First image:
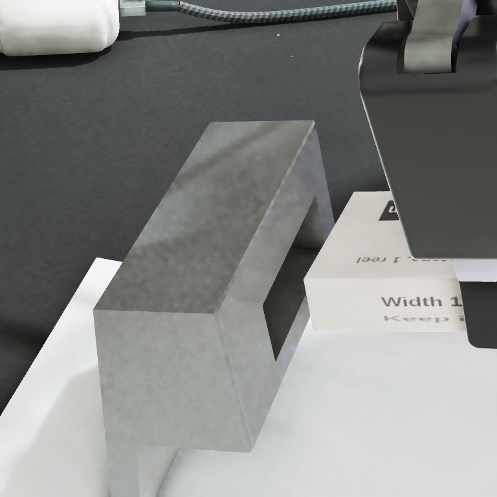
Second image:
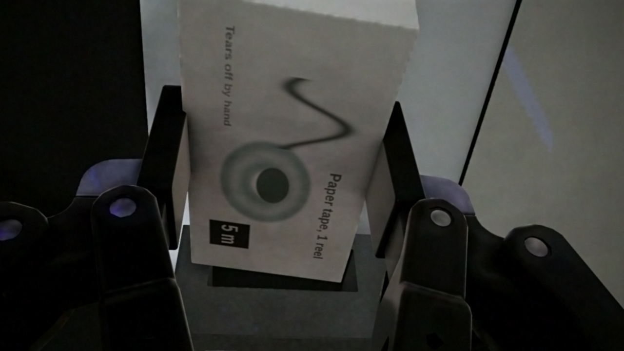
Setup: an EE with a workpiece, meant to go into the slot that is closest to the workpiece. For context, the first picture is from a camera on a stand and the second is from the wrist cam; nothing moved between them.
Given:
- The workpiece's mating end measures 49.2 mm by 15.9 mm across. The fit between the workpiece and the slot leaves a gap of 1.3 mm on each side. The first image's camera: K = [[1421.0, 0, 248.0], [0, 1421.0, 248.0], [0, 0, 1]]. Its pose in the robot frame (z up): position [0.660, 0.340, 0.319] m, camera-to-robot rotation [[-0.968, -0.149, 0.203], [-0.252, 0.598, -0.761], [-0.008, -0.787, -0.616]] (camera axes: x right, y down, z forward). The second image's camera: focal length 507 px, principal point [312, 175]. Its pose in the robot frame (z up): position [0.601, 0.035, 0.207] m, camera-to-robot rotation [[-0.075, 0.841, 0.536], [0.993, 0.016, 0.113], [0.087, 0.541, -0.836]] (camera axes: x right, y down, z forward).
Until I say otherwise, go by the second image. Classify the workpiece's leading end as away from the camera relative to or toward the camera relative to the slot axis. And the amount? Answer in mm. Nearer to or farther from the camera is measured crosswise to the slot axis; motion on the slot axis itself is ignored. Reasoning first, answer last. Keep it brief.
The second image: leading end at [269, 253], slot at [284, 266]
The first image: leading end at [333, 258], slot at [296, 275]
Let g be the gap along the axis, d the offset away from the second image's camera, and s the offset to the right in the second image
s ≈ -5.5 mm
In the second image it looks 3.5 mm out along the axis: 0.59 g + 0.81 d + 0.02 s = 3.5
In the first image it looks 10.1 mm out along the axis: 0.95 g + 0.16 d - 0.28 s = 10.1
Solving: g = 9.4 mm, d = -2.4 mm
So: toward, 2.4 mm

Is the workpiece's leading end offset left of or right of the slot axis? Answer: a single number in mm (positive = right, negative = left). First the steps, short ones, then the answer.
Leading end at [269, 253], slot at [284, 266]
Gap along the axis ≈ 9.4 mm
Pushed straight in, it lands at [267, 270]
Its miss has a component of 15.7 px left
Scale that way ≈ 2.85 px/mm
Offset = 15.7 / 2.85 = 5.5 mm
So: -5.5

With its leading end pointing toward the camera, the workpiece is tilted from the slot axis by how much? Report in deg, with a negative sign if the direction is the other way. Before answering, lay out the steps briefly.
Leading end at [269, 253]
50 mm back along its center line: [284, 144]
If it were straight, that would be at [284, 140]
The difference has a component of 3.1 px toward the camera
At about 2.41 px/mm, that's 3.1 / 2.41 = 1.3 mm
Its rear end leans asin(1.3 / 50) = 1° that way, so its leading end points away from the camera
So: -1

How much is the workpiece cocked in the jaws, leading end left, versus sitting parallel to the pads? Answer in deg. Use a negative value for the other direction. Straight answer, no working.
1

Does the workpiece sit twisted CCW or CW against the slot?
It sits twisted 6° CW.

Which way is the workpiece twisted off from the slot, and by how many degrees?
Clockwise, 6°

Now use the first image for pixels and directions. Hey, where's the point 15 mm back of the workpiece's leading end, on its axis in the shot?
[386, 258]

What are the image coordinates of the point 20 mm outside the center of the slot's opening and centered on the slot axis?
[367, 276]

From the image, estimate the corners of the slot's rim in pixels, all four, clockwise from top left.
[315, 194], [326, 248], [275, 362], [262, 305]

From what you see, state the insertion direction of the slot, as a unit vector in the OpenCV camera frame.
[-0.93, -0.02, 0.35]

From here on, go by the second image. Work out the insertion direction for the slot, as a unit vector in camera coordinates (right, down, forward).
[-0.13, 0.71, 0.69]

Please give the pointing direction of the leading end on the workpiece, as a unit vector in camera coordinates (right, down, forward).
[-0.14, 0.70, 0.70]

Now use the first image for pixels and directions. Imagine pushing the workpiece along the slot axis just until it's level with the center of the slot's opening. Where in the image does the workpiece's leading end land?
[300, 257]

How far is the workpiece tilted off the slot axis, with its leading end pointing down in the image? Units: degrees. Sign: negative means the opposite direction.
1
